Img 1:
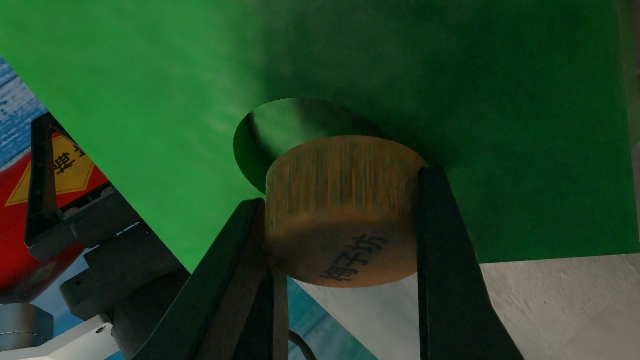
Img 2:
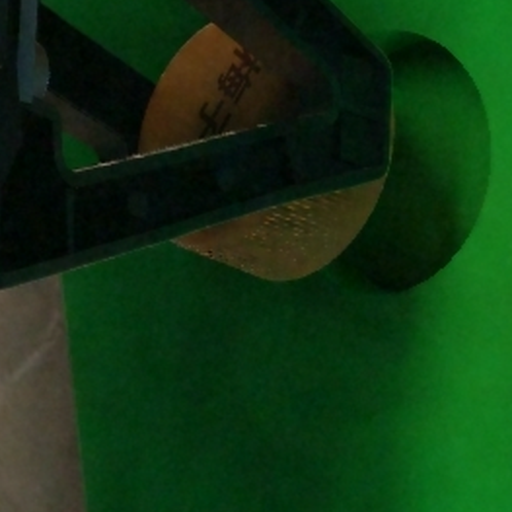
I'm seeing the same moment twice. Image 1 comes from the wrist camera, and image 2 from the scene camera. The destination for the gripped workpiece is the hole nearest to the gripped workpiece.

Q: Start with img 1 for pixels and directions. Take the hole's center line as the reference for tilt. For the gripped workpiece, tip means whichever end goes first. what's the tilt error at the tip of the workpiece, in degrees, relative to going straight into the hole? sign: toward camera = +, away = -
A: +8°
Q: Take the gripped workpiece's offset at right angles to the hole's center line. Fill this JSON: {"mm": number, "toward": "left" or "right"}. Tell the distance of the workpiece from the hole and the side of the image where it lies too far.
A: {"mm": 7, "toward": "right"}
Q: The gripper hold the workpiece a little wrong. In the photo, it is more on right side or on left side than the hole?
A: Right side
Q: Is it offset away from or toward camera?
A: Toward
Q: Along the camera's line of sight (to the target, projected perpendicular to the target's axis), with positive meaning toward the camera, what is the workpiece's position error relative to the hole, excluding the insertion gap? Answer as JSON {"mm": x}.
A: {"mm": 3}
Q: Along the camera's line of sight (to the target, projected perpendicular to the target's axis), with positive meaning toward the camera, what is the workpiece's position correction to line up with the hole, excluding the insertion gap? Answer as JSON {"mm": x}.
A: {"mm": -3}
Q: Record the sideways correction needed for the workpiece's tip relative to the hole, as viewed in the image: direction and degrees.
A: Right, 12°
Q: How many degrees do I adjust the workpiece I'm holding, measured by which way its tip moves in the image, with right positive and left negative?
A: 12°
